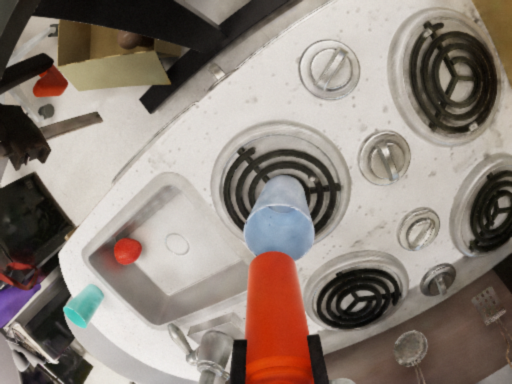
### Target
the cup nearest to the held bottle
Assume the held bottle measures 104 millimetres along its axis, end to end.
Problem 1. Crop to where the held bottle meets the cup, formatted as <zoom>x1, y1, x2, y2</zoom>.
<zoom>130, 74, 440, 384</zoom>
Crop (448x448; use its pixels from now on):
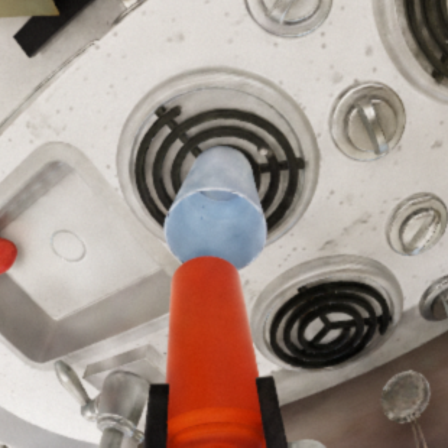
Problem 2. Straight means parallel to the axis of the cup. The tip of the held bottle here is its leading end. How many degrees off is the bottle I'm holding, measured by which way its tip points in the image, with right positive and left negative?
-7°
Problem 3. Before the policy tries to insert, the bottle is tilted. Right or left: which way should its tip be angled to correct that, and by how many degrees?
Right, 7 degrees
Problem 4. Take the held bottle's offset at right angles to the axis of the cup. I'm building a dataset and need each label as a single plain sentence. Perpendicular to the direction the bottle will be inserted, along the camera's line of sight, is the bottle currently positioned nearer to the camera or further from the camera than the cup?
It is positioned further from the camera.
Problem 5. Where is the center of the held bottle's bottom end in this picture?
(205, 282)
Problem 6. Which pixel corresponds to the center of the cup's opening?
(215, 234)
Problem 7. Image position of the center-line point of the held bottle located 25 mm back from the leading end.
(208, 318)
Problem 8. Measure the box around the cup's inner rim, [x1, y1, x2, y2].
[166, 189, 264, 272]
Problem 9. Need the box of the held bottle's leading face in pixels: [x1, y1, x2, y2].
[171, 254, 240, 307]
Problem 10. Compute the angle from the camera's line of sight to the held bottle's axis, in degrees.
39
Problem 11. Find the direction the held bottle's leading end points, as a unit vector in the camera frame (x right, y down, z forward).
[0.01, -0.38, 0.93]
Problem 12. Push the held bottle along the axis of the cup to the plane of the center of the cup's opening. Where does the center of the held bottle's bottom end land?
(207, 272)
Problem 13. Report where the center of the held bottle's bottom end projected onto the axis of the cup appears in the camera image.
(214, 243)
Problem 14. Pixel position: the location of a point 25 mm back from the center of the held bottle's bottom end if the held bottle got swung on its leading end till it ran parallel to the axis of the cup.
(201, 319)
